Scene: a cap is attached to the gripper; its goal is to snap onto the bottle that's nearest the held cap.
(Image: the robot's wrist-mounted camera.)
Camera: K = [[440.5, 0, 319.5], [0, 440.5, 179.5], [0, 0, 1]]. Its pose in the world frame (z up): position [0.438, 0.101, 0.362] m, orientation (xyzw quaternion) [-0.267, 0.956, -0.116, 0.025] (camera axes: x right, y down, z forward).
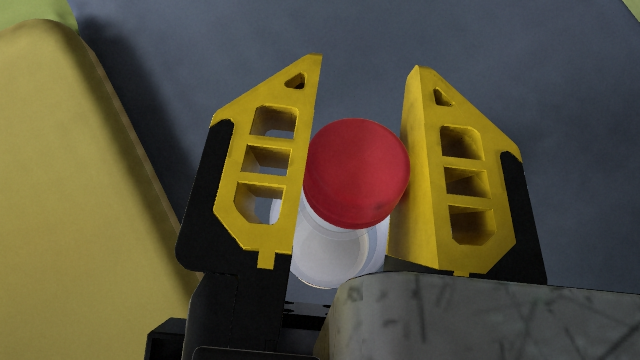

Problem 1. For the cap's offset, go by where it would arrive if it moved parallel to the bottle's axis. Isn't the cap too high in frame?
No

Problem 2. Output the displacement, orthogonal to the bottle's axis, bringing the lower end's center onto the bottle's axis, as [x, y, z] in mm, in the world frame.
[1.8, 0.2, 0.0]

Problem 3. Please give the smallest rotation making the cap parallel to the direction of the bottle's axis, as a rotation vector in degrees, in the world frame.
[-15, -4, 0]

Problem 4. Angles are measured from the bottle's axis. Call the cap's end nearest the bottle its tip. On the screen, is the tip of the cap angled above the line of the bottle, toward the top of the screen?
No

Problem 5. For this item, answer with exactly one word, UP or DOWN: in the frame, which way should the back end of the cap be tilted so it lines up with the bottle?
DOWN

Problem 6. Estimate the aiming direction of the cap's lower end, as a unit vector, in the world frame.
[-0.06, 0.26, -0.96]

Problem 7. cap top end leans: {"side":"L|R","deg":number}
{"side":"R","deg":5}

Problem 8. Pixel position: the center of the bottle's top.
(344, 186)

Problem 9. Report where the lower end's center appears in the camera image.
(350, 184)

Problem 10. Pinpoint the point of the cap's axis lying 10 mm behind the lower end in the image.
(355, 169)

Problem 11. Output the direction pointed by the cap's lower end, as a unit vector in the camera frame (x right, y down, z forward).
[-0.10, 0.48, 0.87]

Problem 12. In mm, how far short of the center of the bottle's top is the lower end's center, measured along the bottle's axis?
Can't tell exactly when looking along the axis: probably 0 to 14 mm. A look from the side would settle it.

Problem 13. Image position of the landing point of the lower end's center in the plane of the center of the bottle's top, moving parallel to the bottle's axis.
(349, 188)

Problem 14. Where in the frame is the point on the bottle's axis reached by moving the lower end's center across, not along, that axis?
(345, 182)
